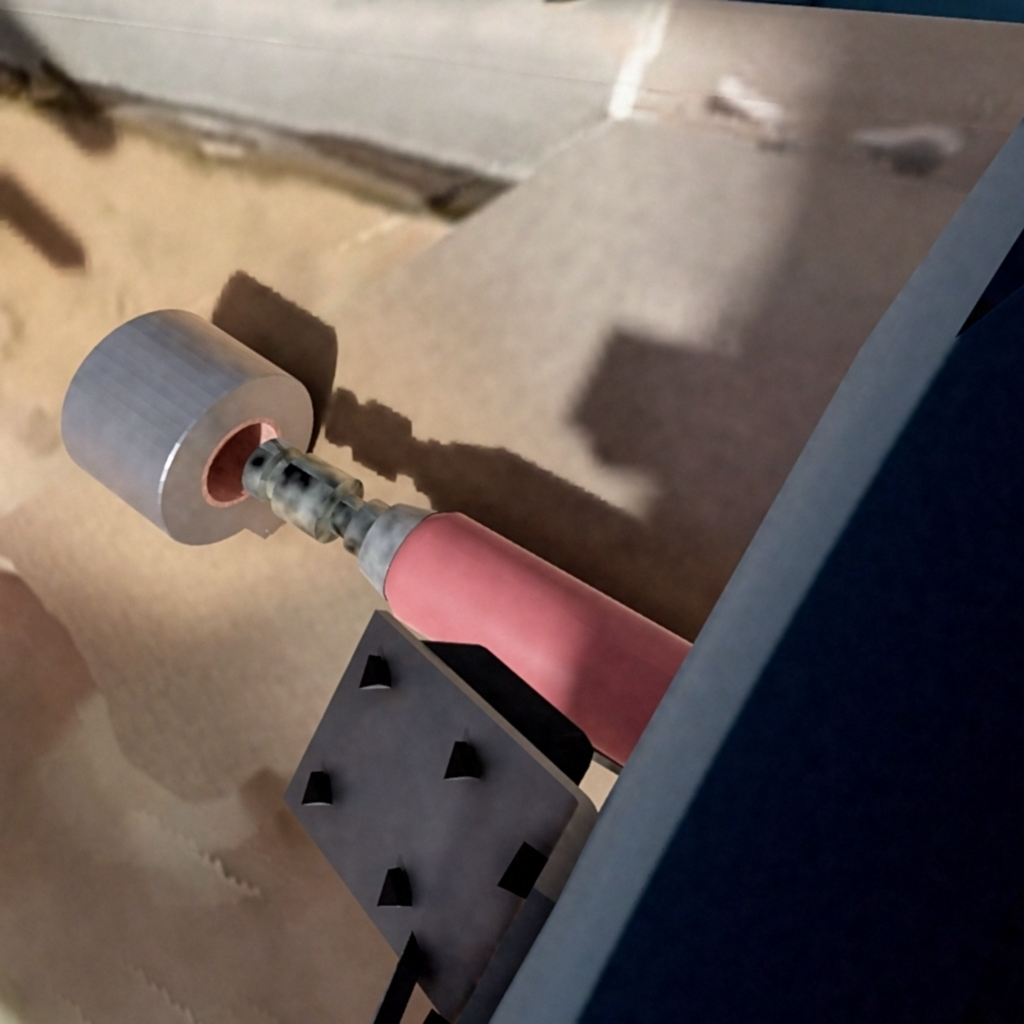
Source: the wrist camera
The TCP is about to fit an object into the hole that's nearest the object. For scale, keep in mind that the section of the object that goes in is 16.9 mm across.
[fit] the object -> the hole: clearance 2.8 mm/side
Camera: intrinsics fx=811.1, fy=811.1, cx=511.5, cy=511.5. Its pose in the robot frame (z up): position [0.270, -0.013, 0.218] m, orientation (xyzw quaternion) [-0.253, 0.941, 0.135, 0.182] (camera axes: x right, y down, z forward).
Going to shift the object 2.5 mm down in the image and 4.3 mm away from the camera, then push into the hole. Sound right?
No. Swing the object's rear end 3.3° down in the image, pivoting on its leading end. Then make that move, and push it straight in.
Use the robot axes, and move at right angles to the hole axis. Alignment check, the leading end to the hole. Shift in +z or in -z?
-z
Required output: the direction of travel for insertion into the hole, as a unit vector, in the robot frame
[1.00, 0.00, 0.00]
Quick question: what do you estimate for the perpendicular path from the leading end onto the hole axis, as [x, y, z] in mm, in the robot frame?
[0.0, 4.3, -2.5]
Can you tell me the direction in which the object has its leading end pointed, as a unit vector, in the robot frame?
[1.00, 0.07, 0.00]
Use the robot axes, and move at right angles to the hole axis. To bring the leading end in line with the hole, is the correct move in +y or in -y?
+y
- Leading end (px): [262, 464]
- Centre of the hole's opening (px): [243, 463]
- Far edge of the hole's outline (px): [263, 477]
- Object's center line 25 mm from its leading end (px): [343, 513]
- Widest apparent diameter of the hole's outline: 92 px
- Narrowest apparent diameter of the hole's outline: 52 px
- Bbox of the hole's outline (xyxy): [206, 423, 277, 502]
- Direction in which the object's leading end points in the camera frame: [-0.83, -0.47, 0.30]
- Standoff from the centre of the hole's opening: 7.2 mm
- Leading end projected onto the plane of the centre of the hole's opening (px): [241, 449]
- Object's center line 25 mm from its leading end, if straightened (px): [341, 519]
